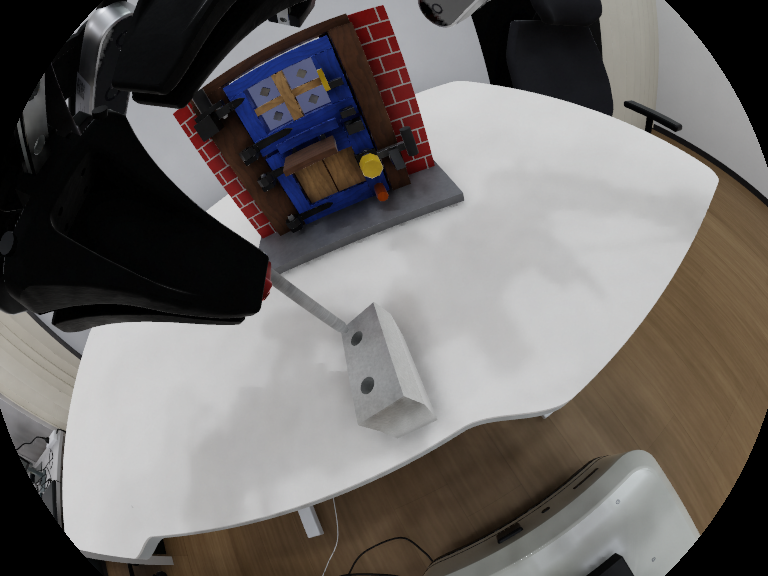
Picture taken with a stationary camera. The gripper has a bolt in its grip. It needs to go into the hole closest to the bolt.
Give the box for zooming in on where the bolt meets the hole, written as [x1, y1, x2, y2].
[290, 280, 390, 380]
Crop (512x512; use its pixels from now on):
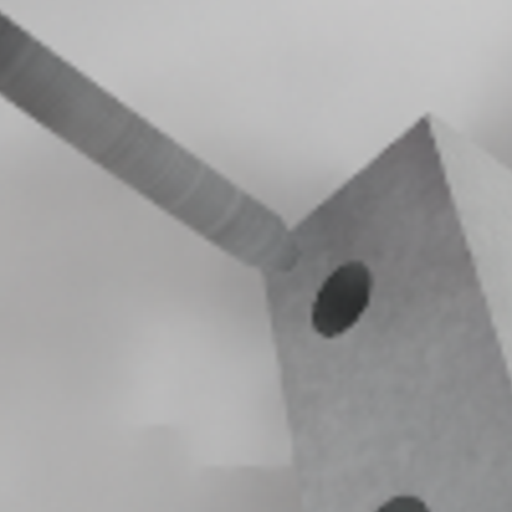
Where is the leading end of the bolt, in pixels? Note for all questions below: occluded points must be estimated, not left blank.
(292, 261)
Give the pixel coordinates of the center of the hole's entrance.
(341, 299)
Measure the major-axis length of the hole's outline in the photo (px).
82 px
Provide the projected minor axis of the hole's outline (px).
48 px
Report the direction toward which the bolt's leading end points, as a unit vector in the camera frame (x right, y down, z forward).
[0.66, 0.57, 0.49]
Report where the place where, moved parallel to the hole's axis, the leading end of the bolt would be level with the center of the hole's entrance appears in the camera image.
(335, 287)
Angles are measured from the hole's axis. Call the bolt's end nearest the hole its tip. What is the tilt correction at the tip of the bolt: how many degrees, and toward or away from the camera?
4° away from the camera
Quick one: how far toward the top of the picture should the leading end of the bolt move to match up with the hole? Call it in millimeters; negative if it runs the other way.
-1
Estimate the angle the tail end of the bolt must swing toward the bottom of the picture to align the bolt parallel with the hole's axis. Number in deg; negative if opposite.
3
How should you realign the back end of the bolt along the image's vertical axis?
Tilt it down
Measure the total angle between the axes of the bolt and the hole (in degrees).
5 degrees
